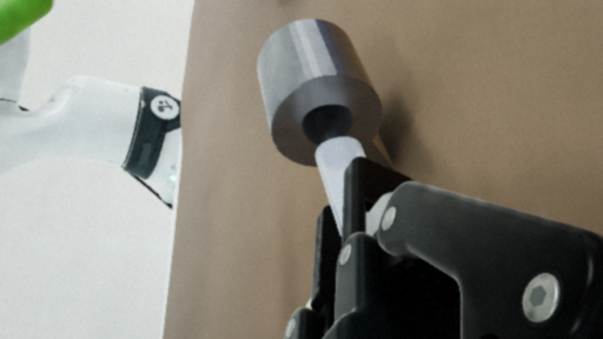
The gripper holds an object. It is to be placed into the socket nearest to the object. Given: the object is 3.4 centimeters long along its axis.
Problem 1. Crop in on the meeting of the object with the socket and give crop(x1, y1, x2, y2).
crop(250, 70, 370, 190)
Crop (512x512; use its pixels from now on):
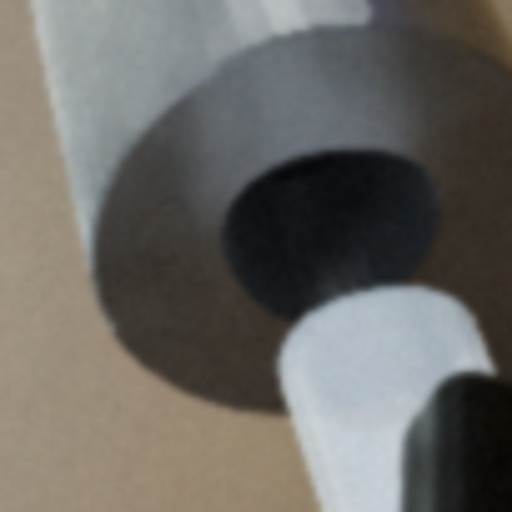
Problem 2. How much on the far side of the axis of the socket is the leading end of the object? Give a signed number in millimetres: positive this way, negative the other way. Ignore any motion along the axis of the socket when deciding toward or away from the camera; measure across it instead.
3.1
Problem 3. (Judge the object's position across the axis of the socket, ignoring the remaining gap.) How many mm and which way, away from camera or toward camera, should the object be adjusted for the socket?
3.1 mm toward the camera.
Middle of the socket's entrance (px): (331, 236)
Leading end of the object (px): (378, 362)
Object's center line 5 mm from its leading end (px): (392, 404)
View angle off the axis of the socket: 40°
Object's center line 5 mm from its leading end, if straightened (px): (392, 405)
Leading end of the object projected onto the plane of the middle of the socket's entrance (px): (343, 263)
